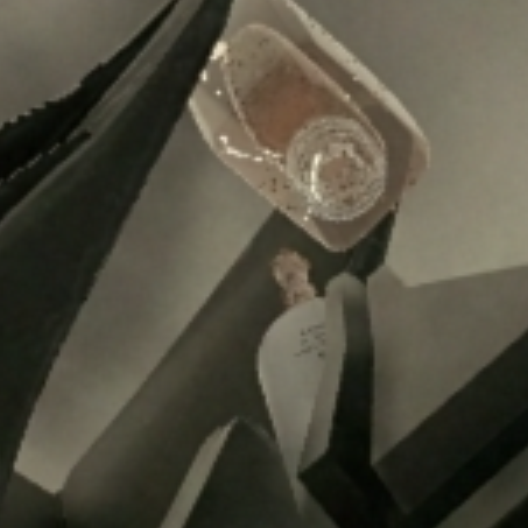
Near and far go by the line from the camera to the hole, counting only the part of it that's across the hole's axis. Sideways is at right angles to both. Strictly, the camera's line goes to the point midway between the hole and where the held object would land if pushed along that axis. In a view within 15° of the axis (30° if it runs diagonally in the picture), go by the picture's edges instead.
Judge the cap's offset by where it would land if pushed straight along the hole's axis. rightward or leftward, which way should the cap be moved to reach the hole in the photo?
rightward

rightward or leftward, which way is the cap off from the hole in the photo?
leftward

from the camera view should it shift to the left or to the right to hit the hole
to the right

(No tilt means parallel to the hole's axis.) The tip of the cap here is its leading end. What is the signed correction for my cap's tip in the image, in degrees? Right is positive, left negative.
-3°

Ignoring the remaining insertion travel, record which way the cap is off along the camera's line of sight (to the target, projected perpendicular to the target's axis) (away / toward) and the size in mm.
Away, 4.5 mm

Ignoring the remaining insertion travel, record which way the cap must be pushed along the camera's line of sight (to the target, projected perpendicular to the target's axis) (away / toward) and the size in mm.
Toward, 4.5 mm

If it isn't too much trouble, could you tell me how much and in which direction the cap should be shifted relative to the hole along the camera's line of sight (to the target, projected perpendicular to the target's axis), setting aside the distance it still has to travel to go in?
4.5 mm toward the camera
